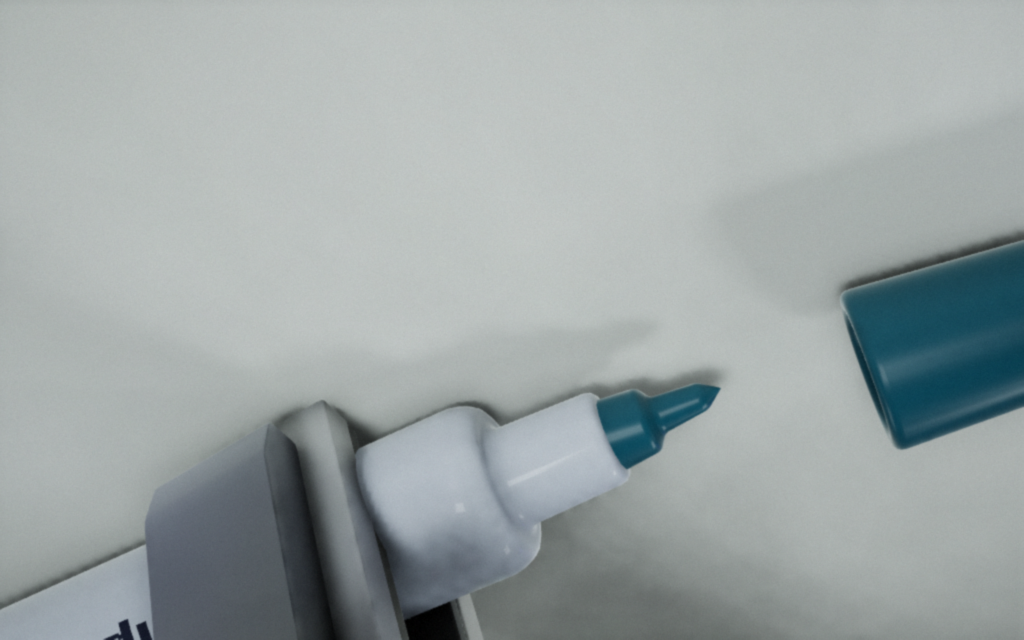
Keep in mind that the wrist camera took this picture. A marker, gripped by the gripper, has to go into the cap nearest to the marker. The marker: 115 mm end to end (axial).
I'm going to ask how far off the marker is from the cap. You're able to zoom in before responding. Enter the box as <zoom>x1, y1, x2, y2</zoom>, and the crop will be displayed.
<zoom>424, 30, 1024, 630</zoom>
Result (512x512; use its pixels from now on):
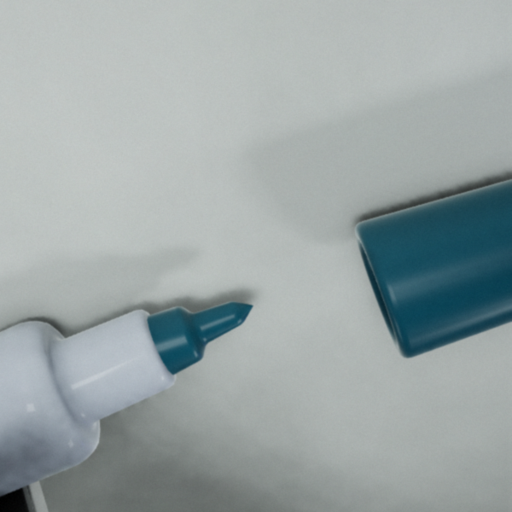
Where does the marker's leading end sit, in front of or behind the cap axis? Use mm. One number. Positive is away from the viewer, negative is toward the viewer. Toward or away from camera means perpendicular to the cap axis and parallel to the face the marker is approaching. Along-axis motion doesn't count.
2.0
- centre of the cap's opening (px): (376, 291)
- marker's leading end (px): (253, 305)
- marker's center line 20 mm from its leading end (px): (101, 370)
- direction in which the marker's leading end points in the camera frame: [0.89, -0.41, -0.21]
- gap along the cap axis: 13.6 mm
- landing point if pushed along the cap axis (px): (367, 268)
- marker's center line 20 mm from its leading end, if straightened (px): (96, 356)
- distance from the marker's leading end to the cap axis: 3.5 mm
